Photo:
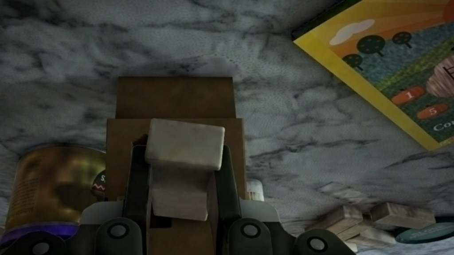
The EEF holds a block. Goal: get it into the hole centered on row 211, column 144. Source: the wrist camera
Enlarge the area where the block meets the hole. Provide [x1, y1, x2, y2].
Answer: [60, 35, 280, 255]
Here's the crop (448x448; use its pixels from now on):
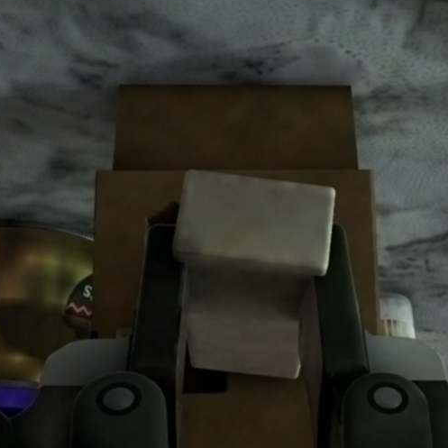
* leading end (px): (248, 343)
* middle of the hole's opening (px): (171, 360)
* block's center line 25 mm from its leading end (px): (250, 311)
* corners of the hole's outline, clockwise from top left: (116, 328), (226, 325), (227, 392), (114, 395)
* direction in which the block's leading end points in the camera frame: [-0.11, 0.43, 0.90]
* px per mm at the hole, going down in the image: 4.3
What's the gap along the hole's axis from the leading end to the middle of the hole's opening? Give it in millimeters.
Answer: Unclear from nearly end-on: about 0 to 12 mm. A look from the side would settle it.
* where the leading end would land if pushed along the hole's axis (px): (248, 344)
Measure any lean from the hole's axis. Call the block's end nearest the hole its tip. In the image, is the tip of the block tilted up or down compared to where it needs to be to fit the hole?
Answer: down
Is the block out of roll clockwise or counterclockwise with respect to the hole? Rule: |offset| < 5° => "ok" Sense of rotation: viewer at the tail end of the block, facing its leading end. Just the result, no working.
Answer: clockwise
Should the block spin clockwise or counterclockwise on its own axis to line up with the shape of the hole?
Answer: counterclockwise
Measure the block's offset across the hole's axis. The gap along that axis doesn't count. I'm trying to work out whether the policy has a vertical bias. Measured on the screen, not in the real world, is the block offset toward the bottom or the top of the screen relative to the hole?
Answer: Top
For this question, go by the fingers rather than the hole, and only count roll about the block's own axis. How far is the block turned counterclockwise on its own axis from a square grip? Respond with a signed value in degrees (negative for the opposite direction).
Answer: -7
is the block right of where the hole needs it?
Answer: yes
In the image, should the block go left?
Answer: Yes
